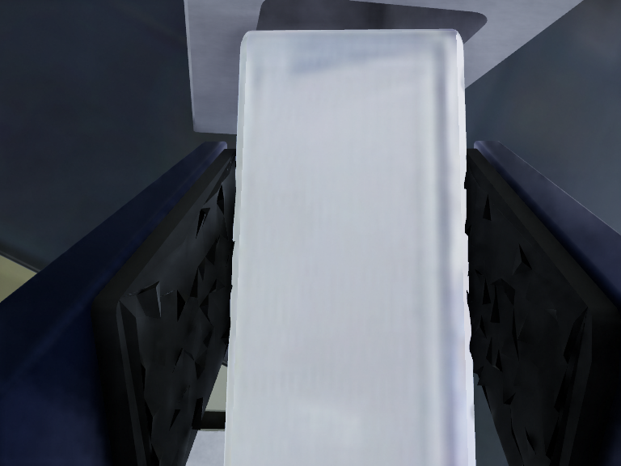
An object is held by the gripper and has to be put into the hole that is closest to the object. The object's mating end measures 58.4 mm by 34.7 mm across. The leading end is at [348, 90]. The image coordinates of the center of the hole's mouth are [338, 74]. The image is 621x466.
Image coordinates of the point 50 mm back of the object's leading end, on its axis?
[346, 345]
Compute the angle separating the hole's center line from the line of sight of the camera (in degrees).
69°
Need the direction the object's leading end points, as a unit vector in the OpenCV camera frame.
[0.02, -0.99, 0.15]
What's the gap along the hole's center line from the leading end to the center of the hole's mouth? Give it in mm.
4 mm
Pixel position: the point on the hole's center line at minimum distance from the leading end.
[338, 94]
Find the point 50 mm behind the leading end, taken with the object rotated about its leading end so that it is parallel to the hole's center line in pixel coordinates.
[347, 344]
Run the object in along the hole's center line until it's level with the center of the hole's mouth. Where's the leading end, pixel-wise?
[348, 69]
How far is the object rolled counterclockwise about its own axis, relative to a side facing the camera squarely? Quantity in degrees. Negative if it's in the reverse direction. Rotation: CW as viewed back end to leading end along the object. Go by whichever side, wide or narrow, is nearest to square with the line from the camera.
0
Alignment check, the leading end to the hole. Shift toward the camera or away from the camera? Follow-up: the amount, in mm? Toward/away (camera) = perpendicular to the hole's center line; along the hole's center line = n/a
away, 2 mm
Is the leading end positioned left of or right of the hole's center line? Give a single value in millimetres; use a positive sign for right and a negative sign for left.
2
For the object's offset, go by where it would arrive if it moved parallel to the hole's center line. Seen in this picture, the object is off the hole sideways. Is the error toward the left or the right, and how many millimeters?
Toward the right, 2 mm
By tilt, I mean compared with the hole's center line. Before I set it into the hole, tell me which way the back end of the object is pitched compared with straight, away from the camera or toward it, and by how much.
Toward the camera by 4°
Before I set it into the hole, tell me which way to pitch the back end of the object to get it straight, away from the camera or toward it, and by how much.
Away from the camera by 4°
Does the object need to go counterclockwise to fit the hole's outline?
No
